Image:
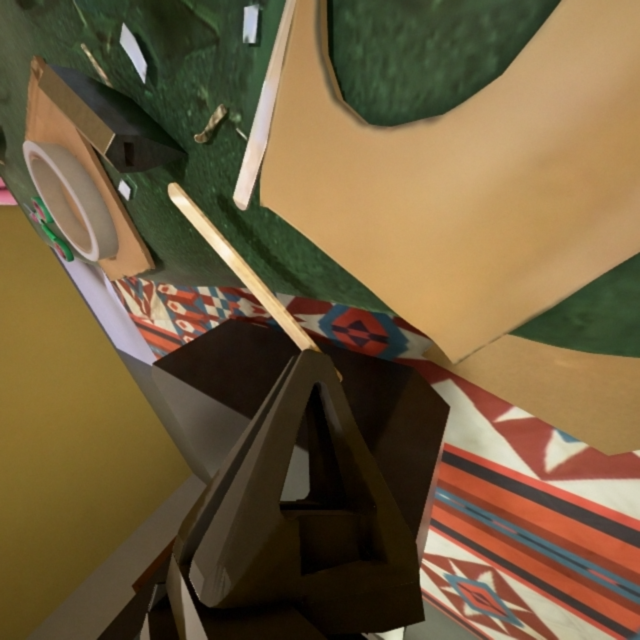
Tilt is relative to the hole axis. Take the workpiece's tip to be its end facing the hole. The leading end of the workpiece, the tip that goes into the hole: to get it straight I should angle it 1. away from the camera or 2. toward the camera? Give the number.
1

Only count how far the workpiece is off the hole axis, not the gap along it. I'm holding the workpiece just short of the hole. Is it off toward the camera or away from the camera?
It's off toward the camera.

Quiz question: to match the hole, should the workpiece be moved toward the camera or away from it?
Away from it
